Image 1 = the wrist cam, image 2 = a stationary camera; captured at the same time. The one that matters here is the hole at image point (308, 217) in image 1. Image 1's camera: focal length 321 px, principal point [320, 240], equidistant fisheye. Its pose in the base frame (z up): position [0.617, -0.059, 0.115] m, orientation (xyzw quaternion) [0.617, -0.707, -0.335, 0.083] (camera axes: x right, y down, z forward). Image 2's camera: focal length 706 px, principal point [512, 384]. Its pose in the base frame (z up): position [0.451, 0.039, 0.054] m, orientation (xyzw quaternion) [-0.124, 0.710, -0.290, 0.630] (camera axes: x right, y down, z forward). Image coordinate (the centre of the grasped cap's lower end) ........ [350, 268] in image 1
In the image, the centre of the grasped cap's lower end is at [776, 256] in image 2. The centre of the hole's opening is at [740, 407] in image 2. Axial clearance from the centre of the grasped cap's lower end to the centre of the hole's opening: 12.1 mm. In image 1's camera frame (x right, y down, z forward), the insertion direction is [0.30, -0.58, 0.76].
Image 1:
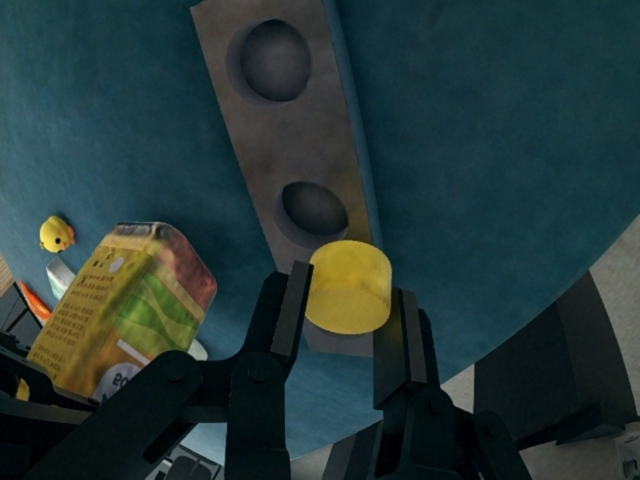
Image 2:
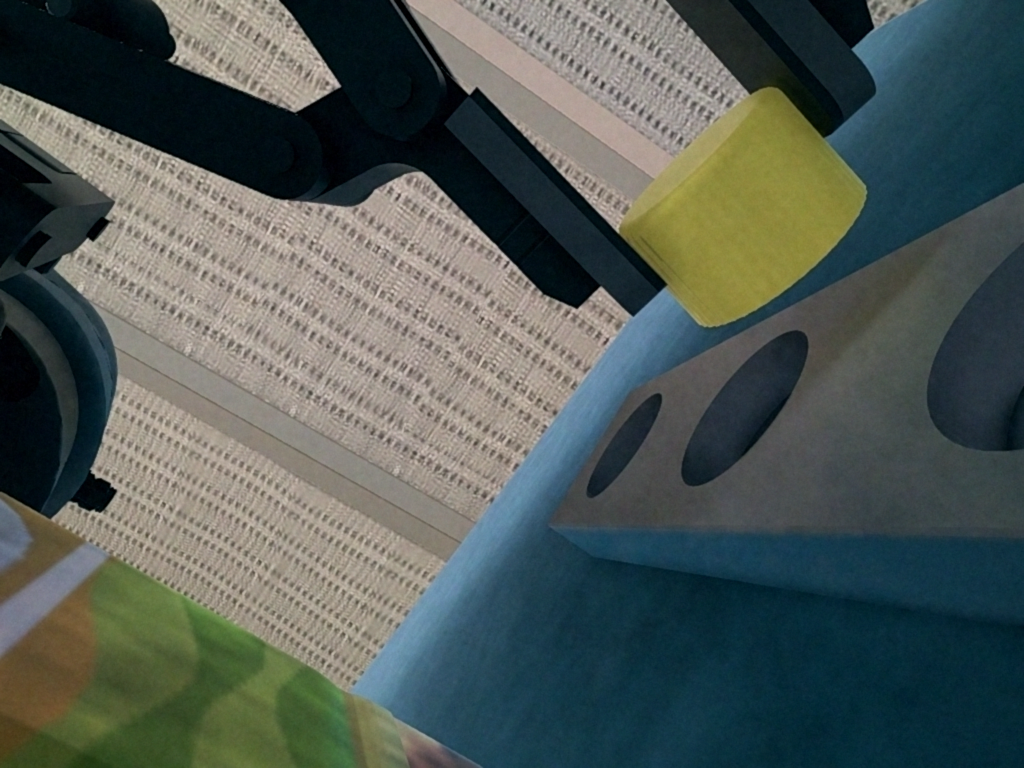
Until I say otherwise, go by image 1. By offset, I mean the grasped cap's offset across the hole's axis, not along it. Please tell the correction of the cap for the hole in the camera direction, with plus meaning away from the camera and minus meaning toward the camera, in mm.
-3.9 mm

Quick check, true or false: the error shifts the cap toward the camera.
False

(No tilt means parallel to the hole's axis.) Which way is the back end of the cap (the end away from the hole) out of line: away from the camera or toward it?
Away from the camera

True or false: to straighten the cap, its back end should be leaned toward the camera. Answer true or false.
true

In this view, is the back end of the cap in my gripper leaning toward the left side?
No
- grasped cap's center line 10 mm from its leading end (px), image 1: [347, 290]
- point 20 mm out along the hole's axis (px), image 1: [289, 248]
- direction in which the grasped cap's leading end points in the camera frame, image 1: [0.15, -0.70, 0.70]
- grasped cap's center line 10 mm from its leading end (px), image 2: [732, 208]
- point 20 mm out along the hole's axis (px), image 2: [642, 339]
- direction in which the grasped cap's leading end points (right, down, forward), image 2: [0.71, 0.68, 0.17]
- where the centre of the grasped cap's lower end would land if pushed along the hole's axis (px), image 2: [840, 302]
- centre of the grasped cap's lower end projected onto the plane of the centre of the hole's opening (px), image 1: [357, 249]

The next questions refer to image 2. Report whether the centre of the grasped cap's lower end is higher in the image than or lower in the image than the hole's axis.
higher
